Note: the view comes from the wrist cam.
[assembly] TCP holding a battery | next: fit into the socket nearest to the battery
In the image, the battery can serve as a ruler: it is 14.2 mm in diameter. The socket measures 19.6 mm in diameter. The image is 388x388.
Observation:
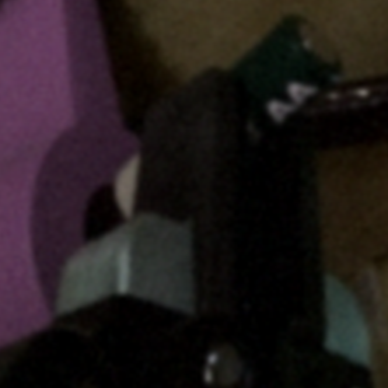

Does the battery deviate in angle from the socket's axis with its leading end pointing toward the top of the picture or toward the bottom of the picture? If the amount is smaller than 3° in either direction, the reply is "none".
down
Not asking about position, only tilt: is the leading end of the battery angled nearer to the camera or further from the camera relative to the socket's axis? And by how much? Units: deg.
4° further
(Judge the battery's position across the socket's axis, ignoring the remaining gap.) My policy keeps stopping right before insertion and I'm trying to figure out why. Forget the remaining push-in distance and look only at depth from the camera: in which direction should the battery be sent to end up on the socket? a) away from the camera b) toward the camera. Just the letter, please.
a
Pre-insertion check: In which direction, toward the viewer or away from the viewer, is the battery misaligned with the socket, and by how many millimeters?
Toward the viewer, 3 mm
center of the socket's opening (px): [118, 233]
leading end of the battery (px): [138, 203]
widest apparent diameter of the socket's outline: 106 px
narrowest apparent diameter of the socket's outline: 65 px
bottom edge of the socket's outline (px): [132, 285]
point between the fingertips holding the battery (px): [227, 114]
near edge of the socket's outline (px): [86, 247]
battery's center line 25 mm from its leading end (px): [222, 128]
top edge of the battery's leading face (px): [122, 172]
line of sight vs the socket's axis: 50°
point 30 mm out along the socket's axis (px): [238, 184]
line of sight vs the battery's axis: 50°
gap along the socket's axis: 9 mm
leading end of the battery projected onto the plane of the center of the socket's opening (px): [103, 218]
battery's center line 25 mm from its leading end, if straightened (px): [242, 160]
